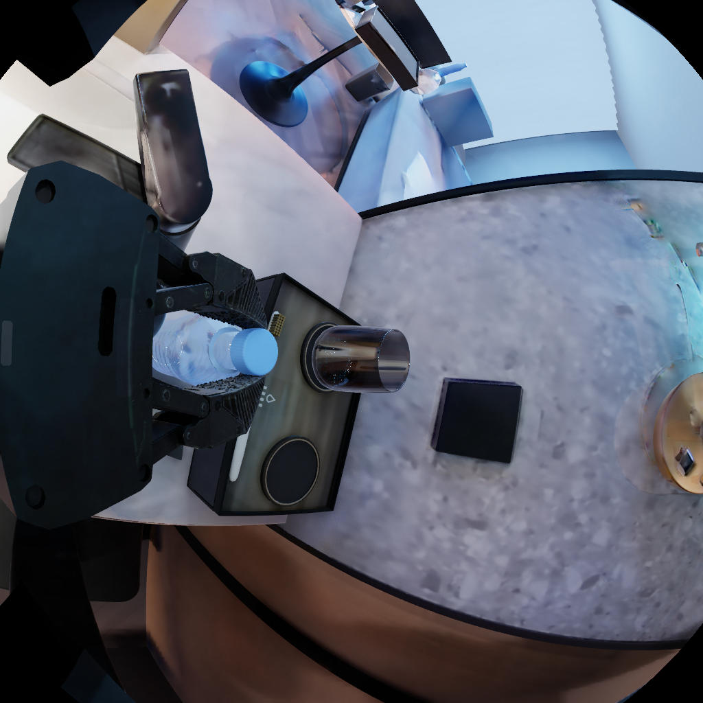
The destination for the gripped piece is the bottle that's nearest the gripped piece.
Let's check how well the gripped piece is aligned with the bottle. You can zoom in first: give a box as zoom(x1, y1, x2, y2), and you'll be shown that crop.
zoom(200, 300, 300, 400)
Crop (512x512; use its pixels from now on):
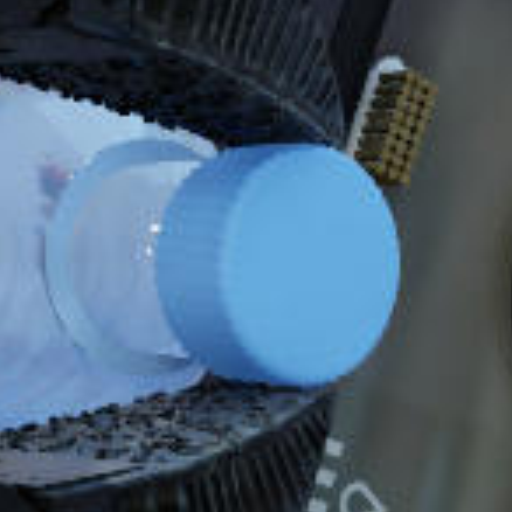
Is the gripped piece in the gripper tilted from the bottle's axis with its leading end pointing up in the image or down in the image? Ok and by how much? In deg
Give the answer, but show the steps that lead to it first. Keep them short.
Leading end at (247, 263)
10 mm back along its center line: (296, 264)
If it were straight, that would be at (289, 265)
The difference has a component of 1.2 px up in the image
At about 8.02 px/mm, that's 1.2 / 8.02 = 0.1 mm
Its rear end leans asin(0.1 / 10) = 1° that way, so its leading end points down in the image
Answer: down, 1°
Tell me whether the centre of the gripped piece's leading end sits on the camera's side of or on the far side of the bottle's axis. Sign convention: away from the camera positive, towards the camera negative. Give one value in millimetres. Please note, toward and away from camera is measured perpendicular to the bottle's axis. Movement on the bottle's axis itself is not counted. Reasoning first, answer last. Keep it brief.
Leading end at (247, 263), bottle at (189, 259)
Gap along the axis ≈ 3.6 mm
Pushed straight on, it lands at (233, 263)
Its miss has a component of 44.6 px away from the camera
Scale that way ≈ 6.49 px/mm
Offset = 44.6 / 6.49 = 6.9 mm
Answer: +6.9
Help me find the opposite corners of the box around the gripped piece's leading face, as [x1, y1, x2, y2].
[154, 146, 333, 380]
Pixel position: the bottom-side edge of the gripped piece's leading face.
(244, 381)
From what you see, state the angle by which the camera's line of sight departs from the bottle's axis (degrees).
30°
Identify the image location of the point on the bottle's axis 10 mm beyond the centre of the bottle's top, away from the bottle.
(228, 260)
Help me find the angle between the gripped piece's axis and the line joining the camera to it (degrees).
38°
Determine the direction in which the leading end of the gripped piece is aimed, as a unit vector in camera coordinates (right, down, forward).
[-0.84, -0.01, 0.54]
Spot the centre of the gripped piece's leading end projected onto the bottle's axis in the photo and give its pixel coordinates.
(202, 259)
